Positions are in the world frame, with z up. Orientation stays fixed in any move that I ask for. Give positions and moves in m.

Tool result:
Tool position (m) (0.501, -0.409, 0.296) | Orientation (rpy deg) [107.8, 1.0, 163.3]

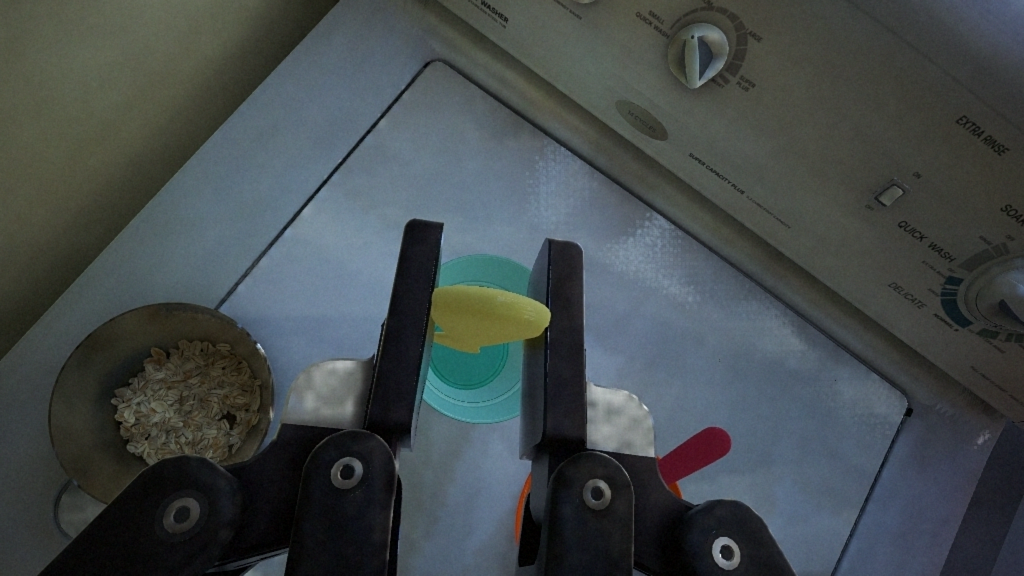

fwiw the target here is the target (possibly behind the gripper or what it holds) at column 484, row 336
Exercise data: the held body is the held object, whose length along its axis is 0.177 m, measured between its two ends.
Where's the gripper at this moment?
(0.501, -0.409, 0.296)
